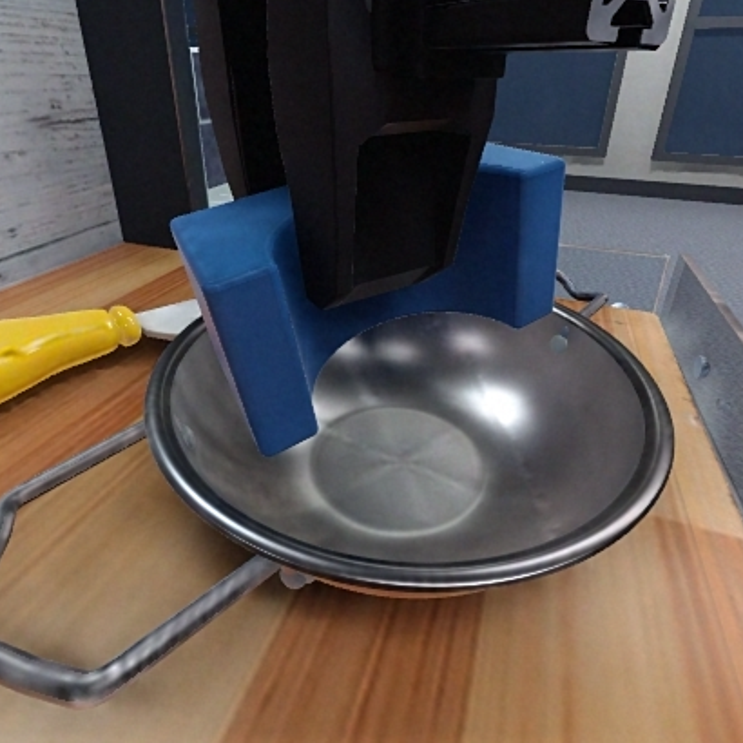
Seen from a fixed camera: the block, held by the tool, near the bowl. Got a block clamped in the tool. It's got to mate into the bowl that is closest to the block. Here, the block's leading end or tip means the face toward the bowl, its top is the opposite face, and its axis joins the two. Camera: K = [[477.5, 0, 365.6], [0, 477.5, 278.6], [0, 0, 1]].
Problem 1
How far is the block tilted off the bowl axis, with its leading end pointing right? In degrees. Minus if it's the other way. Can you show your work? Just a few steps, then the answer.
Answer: Leading end at [385, 337]
10 mm back along its center line: [379, 293]
If it were straight, that would be at [387, 290]
The difference has a component of 7.7 px left
At about 5.44 px/mm, that's 7.7 / 5.44 = 1.4 mm
Its top leans asin(1.4 / 10) = 8° that way, so its leading end points right
=> 8
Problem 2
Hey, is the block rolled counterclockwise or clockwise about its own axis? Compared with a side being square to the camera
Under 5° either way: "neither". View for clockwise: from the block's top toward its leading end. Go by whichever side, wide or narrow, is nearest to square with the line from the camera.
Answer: counterclockwise
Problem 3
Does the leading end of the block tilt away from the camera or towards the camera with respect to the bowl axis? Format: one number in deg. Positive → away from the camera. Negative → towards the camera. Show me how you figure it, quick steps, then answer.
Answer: Leading end at [385, 337]
10 mm back along its center line: [379, 293]
If it were straight, that would be at [387, 290]
The difference has a component of 2.6 px towards the camera
At about 2.3 px/mm, that's 2.6 / 2.3 = 1.1 mm
Its top leans asin(1.1 / 10) = 6° that way, so its leading end points away from the camera
=> 6
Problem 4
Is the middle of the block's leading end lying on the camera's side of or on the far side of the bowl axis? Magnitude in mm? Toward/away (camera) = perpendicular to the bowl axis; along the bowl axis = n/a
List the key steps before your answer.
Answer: Leading end at [385, 337], bowl at [403, 353]
Gap along the axis ≈ 6.1 mm
Pushed straight in, it lands at [384, 363]
Its miss has a component of 11.7 px towards the camera
Scale that way ≈ 2.71 px/mm
Offset = 11.7 / 2.71 = 4.3 mm
=> camera's side, 4.3 mm
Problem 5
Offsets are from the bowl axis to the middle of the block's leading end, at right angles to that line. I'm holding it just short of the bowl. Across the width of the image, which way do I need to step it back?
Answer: To the right.
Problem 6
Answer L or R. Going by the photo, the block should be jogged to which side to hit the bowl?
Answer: R
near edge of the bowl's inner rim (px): [400, 560]
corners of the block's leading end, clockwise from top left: [217, 358], [458, 260], [559, 315], [264, 464]
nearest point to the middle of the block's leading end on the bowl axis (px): [404, 327]
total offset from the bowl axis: 5.6 mm
